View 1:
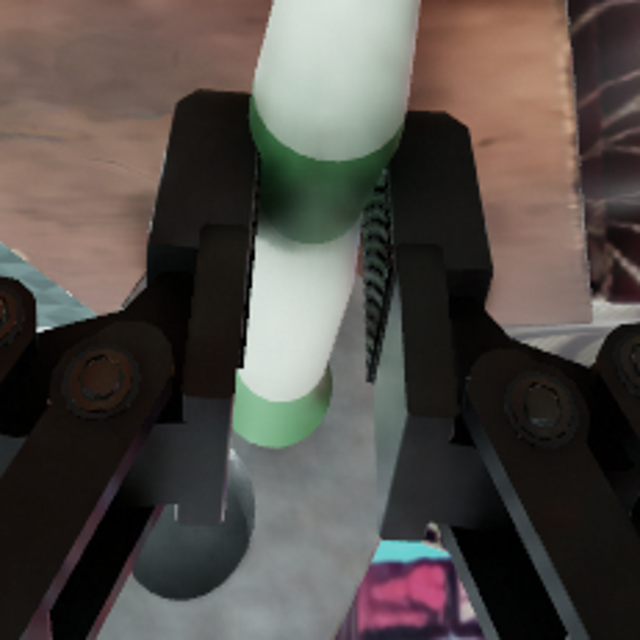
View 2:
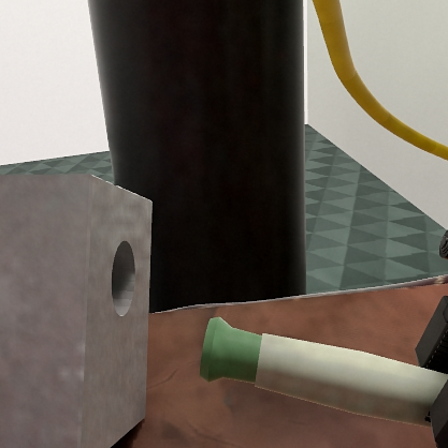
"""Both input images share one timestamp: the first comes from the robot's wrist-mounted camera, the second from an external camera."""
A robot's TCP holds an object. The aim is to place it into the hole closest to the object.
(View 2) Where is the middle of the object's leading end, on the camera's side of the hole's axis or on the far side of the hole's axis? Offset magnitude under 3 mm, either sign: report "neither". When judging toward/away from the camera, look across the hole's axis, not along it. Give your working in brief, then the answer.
Leading end at (205, 347), hole at (124, 278)
Gap along the axis ≈ 21.7 mm
Pushed straight in, it lands at (117, 339)
Its miss has a component of 2.7 px towards the camera
Scale that way ≈ 1.27 px/mm
Offset = 2.7 / 1.27 = 2.1 mm
Answer: neither
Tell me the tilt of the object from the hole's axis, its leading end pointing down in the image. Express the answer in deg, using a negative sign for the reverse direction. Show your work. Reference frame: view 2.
Leading end at (205, 347)
30 mm back along its center line: (343, 379)
If it were straight, that would be at (345, 360)
The difference has a component of 19.8 px down in the image
At about 4.84 px/mm, that's 19.8 / 4.84 = 4.1 mm
Its tail end leans asin(4.1 / 30) = 8° that way, so its leading end points up in the image
Answer: -8
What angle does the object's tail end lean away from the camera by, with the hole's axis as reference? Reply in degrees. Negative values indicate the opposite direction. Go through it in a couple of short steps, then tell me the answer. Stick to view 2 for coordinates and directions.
If it were straight, the object would be seen about 80° from end-on
It's seen about 85° from end-on
Its tail end leans 85 - 80 = 5° away from the camera, so its leading end points towards the camera
Answer: 5
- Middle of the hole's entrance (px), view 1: (186, 513)
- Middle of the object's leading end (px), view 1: (274, 388)
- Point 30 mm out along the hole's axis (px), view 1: (182, 475)
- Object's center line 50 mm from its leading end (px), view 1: (311, 191)
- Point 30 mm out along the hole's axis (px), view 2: (244, 284)
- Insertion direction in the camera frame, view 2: [-0.94, 0.00, 0.34]
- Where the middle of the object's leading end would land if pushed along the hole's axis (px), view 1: (267, 423)
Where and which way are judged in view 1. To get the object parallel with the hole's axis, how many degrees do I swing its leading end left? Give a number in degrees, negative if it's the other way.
-1
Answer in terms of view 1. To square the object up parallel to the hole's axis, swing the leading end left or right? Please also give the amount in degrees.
Right, 1°
